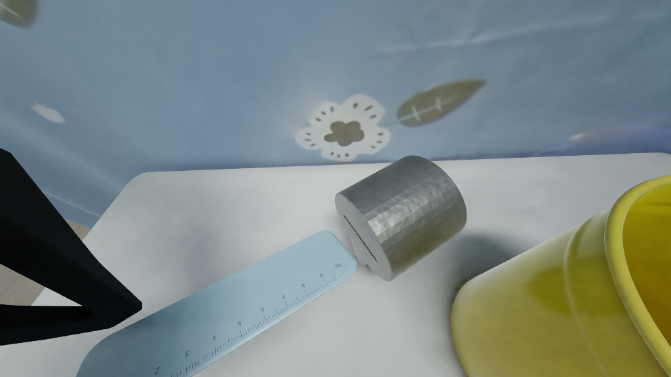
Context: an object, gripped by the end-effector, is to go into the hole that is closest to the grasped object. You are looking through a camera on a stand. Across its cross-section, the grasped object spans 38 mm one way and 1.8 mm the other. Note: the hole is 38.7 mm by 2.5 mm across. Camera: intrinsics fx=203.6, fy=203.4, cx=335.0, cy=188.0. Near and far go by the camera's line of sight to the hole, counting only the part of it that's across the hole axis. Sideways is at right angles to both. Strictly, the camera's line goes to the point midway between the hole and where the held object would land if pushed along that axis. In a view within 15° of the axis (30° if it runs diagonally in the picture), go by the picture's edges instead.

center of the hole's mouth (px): (359,236)
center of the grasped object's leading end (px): (343,244)
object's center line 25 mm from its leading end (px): (304,266)
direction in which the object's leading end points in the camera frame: [0.86, -0.36, 0.37]
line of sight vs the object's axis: 73 degrees
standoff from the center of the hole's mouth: 0.0130 m
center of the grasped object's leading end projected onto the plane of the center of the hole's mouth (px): (362,233)

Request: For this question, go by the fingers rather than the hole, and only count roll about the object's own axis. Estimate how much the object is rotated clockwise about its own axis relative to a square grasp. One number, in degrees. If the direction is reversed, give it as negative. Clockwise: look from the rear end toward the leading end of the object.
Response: -18

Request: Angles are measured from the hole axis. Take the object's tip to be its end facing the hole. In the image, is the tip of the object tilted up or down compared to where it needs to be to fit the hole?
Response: down

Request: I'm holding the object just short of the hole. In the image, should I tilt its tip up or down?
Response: Up

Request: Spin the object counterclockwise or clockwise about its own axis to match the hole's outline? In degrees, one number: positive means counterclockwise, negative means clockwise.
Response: -19

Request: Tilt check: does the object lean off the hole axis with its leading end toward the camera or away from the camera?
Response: away

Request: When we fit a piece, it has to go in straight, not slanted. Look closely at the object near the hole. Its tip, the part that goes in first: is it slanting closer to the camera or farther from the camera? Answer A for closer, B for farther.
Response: B

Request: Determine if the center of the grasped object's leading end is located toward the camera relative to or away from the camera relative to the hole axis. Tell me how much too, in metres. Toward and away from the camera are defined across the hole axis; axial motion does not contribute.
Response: Hard to tell from this view: probably between 0.0130 m toward and 0.0010 m toward. I'd look again from closer, or from another side.
